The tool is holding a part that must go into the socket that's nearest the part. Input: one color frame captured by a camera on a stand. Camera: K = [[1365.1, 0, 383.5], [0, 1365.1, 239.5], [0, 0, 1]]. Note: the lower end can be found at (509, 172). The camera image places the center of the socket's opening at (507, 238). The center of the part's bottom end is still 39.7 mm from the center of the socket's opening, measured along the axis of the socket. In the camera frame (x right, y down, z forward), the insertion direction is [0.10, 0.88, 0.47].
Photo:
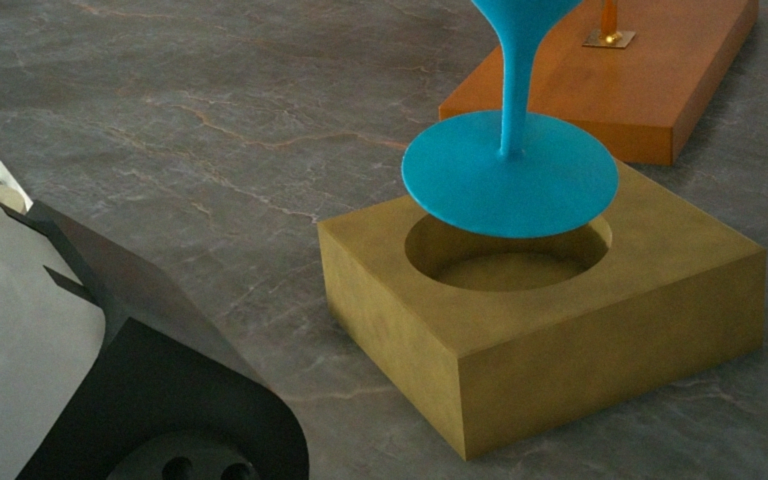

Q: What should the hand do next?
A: Swing the part's top 6° left and 10° away from the camera, pivoting on its lower end. Shift the part 2.3 mm left and 24.5 mm away from the camera. Then push it straight in.
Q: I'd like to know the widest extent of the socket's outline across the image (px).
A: 207 px
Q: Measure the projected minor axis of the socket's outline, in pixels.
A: 99 px
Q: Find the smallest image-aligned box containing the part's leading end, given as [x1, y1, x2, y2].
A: [402, 113, 618, 238]
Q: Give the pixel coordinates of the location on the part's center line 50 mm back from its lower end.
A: (519, 47)
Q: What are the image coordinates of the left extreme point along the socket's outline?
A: (404, 244)
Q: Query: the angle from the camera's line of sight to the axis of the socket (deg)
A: 61°
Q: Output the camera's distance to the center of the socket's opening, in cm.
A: 52.0 cm
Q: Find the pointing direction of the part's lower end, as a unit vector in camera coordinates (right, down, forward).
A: [-0.01, 0.78, 0.62]
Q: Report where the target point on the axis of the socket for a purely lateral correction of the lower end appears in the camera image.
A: (501, 143)
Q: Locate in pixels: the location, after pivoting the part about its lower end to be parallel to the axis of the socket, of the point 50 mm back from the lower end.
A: (501, 36)
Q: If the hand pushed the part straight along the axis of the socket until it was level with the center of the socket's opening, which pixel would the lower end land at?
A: (515, 270)
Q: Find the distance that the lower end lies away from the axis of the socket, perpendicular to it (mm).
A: 24.6 mm
